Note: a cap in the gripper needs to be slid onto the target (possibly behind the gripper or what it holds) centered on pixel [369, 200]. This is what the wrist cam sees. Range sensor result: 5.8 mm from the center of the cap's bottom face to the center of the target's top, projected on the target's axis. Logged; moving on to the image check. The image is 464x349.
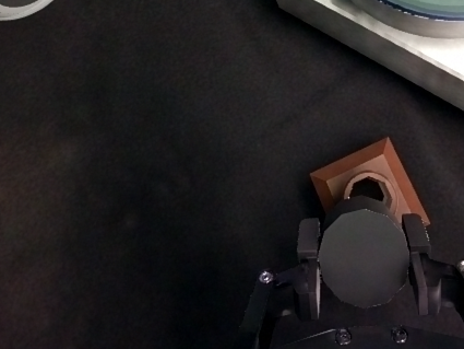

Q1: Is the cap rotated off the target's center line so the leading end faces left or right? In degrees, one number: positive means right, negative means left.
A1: -2
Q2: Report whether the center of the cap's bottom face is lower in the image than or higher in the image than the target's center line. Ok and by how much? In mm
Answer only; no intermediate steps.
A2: lower, 15 mm
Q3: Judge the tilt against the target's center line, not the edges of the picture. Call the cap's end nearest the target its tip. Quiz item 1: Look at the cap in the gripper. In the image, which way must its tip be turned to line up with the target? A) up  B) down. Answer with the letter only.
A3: B
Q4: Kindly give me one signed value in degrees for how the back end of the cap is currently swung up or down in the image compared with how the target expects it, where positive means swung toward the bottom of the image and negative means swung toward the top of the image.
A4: +11°
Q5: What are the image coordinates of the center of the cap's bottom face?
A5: (361, 238)
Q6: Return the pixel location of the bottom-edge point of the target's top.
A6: (371, 230)
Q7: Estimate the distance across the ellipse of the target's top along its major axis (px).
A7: 59 px
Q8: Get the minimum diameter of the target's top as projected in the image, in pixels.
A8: 54 px
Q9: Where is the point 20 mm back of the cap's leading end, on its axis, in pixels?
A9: (363, 255)
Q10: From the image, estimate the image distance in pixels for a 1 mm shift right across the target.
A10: 2.2
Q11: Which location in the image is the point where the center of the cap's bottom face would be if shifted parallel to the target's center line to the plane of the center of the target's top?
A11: (360, 236)
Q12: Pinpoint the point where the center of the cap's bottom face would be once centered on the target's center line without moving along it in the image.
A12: (370, 200)
